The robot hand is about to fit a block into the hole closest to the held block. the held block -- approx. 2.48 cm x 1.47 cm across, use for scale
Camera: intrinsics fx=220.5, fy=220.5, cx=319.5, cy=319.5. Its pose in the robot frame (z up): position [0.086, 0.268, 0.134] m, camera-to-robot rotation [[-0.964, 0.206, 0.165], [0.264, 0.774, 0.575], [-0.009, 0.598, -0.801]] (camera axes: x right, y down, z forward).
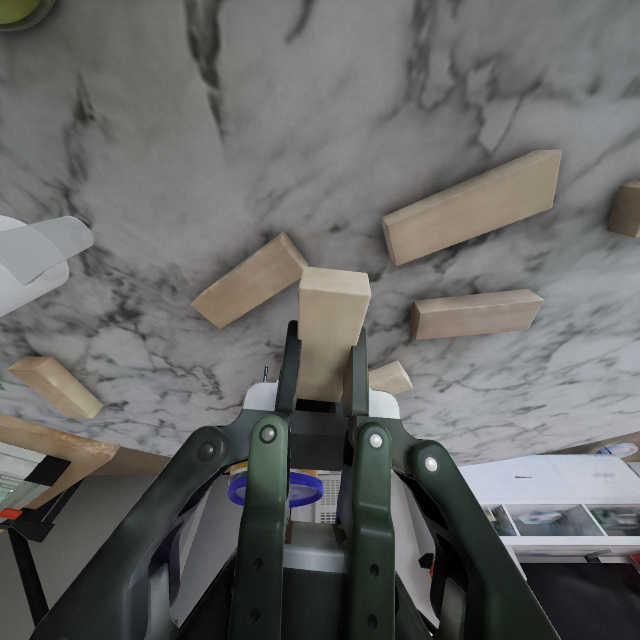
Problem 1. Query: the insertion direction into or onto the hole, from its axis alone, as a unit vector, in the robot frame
[0.37, 0.93, 0.00]
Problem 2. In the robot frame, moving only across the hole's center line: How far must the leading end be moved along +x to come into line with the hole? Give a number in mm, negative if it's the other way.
2
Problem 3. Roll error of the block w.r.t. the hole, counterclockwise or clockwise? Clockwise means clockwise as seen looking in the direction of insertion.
clockwise
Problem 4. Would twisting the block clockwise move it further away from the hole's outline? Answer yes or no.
Yes
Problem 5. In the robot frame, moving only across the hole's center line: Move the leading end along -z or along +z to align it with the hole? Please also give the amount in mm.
+z, 3 mm
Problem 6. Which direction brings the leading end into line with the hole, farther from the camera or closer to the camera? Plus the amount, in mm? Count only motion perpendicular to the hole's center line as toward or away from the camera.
closer, 3 mm
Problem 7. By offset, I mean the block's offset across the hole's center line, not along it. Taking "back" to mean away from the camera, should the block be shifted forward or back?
forward
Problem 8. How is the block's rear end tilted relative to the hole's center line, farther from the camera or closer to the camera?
closer
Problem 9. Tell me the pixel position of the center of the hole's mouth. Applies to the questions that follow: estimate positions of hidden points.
(314, 399)
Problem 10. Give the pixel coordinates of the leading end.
(318, 389)
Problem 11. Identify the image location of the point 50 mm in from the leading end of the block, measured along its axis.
(327, 329)
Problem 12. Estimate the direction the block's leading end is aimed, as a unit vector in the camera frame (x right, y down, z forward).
[-0.08, 0.74, 0.67]
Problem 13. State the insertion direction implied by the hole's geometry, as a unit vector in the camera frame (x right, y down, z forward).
[-0.11, 0.80, 0.60]
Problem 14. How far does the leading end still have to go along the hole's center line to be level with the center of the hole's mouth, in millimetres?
7 mm
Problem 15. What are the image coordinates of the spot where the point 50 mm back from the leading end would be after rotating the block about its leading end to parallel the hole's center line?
(330, 322)
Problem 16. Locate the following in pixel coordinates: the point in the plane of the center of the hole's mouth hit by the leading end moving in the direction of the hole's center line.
(317, 396)
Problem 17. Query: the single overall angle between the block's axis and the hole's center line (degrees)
6 degrees
